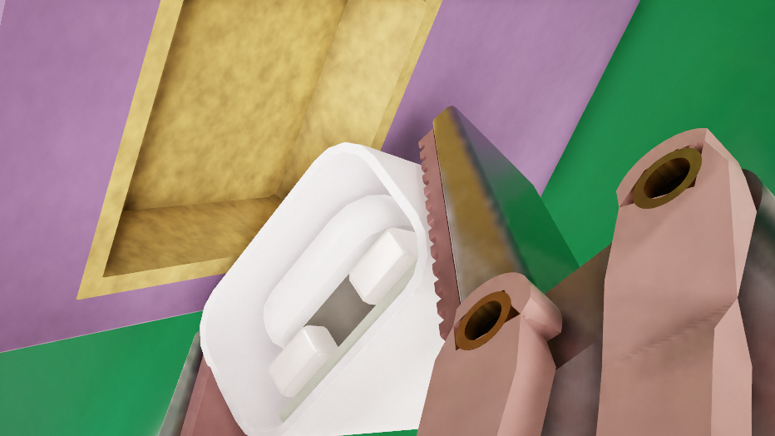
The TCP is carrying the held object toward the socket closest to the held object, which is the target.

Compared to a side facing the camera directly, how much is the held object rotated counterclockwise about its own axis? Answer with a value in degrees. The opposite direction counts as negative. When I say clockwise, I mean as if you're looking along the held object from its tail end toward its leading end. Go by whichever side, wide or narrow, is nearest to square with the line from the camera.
28
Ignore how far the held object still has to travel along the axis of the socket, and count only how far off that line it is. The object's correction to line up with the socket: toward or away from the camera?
Toward
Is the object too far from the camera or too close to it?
Too far from the camera, by 23.7 mm.
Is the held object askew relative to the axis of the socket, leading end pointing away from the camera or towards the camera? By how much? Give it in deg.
4° away
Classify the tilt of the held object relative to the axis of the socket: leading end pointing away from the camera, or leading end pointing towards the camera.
away
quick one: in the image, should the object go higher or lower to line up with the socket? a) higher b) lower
a
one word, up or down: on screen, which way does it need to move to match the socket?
up
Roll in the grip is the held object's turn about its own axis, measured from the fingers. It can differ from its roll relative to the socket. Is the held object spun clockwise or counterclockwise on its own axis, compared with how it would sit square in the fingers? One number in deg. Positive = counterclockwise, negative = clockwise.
6
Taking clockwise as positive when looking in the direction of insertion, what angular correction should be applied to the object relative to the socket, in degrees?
-9°
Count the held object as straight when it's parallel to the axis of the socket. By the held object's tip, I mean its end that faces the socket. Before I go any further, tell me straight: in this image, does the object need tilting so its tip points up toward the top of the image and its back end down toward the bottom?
No
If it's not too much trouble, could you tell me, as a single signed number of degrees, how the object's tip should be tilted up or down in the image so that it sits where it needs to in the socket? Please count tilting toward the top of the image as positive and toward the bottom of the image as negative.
-15°
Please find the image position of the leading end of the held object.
(357, 245)
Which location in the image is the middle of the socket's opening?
(279, 126)
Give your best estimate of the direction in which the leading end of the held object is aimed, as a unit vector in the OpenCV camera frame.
[-0.49, -0.70, 0.52]
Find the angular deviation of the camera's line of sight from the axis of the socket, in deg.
52
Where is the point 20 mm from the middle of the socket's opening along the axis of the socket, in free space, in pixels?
(369, 191)
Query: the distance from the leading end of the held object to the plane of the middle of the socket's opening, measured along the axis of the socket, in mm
10.2
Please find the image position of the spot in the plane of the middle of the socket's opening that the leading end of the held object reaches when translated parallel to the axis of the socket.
(317, 215)
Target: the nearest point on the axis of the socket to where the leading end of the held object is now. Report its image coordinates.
(323, 158)
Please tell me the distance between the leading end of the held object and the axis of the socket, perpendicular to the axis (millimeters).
25.0
